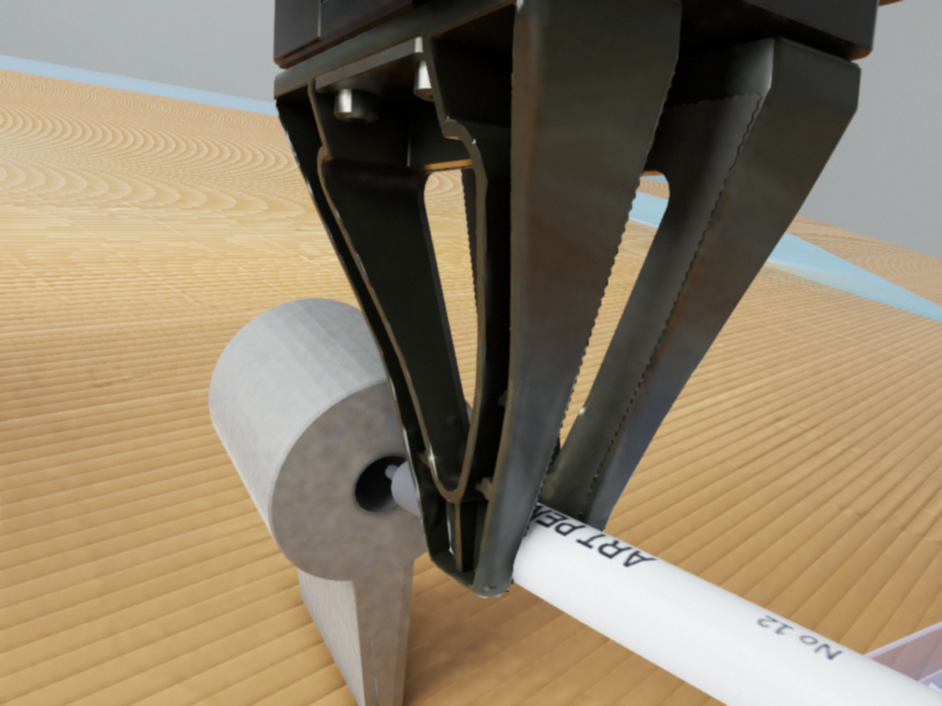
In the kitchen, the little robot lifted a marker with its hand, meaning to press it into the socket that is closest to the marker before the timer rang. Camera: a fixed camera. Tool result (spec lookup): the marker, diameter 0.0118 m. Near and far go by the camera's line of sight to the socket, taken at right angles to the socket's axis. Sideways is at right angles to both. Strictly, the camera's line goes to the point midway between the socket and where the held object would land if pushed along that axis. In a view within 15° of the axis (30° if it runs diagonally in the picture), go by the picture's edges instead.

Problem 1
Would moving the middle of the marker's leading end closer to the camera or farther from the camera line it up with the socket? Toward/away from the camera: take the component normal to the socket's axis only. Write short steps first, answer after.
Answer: Leading end at (388, 470), socket at (385, 484)
Gap along the axis ≈ 0.7 mm
Pushed straight in, it lands at (387, 468)
Its miss has a component of 10.5 px closer to the camera
Scale that way ≈ 3.93 px/mm
Offset = 10.5 / 3.93 = 2.7 mm
=> Farther

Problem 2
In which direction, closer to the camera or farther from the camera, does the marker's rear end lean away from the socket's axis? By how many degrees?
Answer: Closer, 11°

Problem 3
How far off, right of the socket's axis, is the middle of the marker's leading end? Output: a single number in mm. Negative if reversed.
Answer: 2.2

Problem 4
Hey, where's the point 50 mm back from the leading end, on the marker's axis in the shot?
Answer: (563, 563)

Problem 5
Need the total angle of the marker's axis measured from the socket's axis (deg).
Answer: 15°
